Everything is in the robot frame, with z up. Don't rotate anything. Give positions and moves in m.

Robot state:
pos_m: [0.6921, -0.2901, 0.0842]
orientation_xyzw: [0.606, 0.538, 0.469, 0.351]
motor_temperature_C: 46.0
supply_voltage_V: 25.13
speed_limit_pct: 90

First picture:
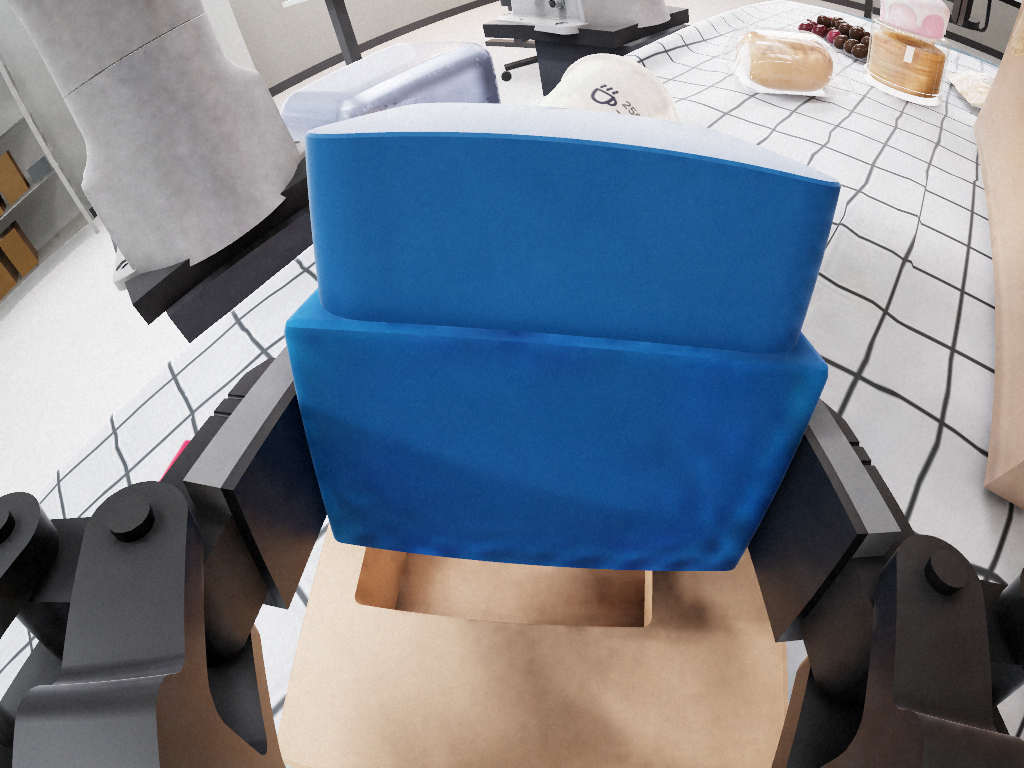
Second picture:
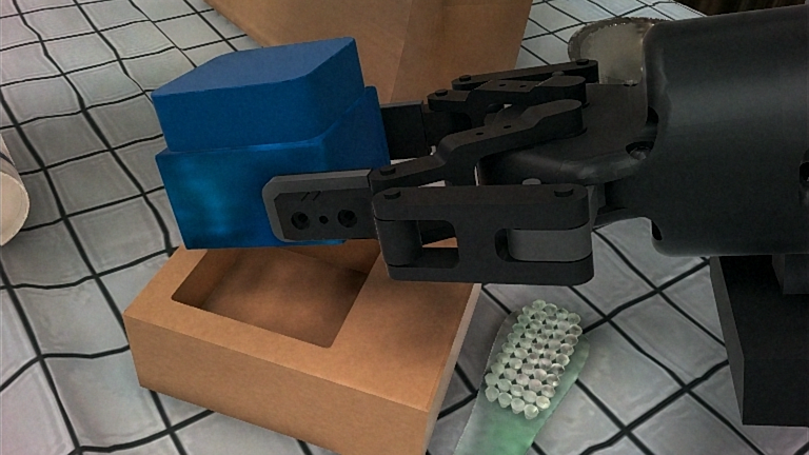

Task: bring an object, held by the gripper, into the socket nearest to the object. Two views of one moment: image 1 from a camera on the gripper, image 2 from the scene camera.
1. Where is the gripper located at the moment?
[0.6921, -0.2901, 0.0842]

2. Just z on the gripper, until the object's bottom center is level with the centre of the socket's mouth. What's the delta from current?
[0.0000, 0.0000, -0.0227]
